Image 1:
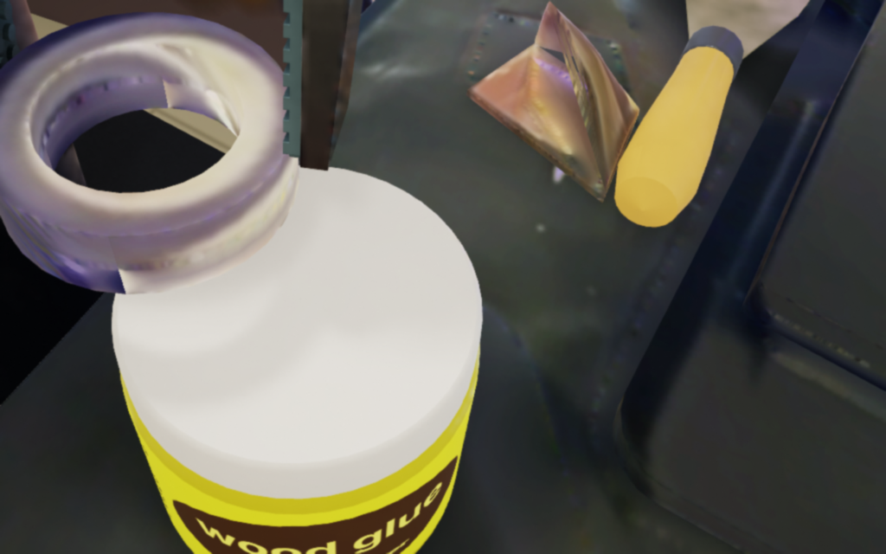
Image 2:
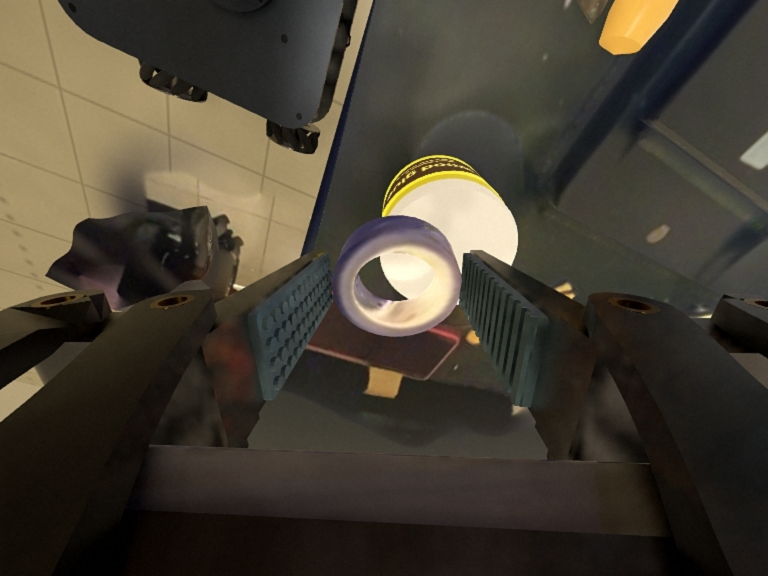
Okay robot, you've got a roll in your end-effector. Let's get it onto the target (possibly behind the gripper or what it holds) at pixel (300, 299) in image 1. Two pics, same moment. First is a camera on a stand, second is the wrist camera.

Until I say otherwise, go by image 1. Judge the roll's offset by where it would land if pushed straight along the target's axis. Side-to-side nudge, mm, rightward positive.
24.4 mm

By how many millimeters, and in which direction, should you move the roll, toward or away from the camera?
15.4 mm toward the camera

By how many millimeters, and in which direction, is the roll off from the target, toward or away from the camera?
15.4 mm away from the camera

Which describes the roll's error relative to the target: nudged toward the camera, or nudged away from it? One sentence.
It's nudged away from the camera.
